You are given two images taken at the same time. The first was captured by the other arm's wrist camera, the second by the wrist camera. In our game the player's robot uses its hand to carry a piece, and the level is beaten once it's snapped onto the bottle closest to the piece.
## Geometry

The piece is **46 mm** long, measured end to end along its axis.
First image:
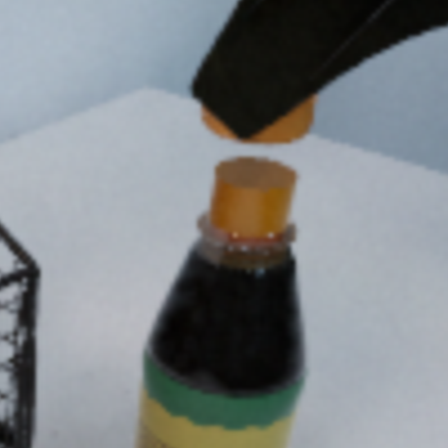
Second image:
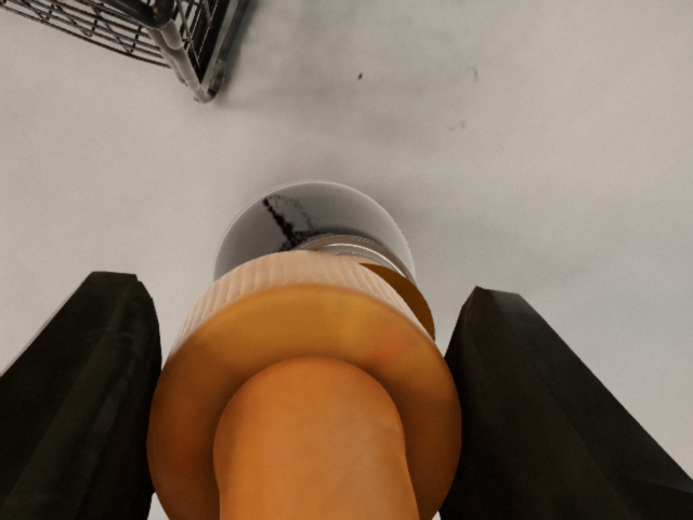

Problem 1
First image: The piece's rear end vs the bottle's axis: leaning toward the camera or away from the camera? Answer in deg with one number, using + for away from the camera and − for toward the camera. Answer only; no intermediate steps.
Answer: -3
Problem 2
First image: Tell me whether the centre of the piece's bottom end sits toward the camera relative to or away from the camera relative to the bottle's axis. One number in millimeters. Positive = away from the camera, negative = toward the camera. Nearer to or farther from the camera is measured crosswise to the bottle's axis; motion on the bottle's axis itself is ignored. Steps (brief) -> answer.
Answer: The first image: leading end at (254, 122), bottle at (256, 173)
The second image: leading end at (300, 375), bottle at (359, 340)
Let g be the gap along the axis, d the offset away from the first image's camera, and s the offset to the right in the first image
s ≈ -2.8 mm
In the first image it looks 14.4 mm out along the axis: 0.92 g + 0.39 d = 14.4
In the second image it looks -8.4 mm across the axis (right is positive): 0.89 d - 0.46 s = -8.4
Solving: g = 20.3 mm, d = -10.9 mm
Answer: -10.9
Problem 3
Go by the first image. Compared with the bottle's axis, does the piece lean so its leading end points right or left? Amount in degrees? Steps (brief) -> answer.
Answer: Leading end at (254, 122)
10 mm back along its center line: (261, 89)
If it were straight, that would be at (260, 88)
The difference has a component of 1.0 px right
At about 3.62 px/mm, that's 1.0 / 3.62 = 0.3 mm
Its rear end leans asin(0.3 / 10) = 2° that way, so its leading end points left
Answer: Left, 2°
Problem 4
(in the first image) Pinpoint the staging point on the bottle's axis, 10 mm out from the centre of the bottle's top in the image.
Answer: (261, 142)
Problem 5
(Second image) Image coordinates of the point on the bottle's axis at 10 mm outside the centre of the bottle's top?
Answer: (372, 356)
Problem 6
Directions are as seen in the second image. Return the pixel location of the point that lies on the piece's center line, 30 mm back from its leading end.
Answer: (317, 504)
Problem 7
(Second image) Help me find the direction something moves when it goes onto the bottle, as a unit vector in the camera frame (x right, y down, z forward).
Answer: [-0.16, -0.10, 0.98]
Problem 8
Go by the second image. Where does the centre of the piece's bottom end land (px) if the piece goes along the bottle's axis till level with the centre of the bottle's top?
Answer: (290, 338)
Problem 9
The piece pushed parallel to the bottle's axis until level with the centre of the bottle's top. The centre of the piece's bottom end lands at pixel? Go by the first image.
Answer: (244, 186)
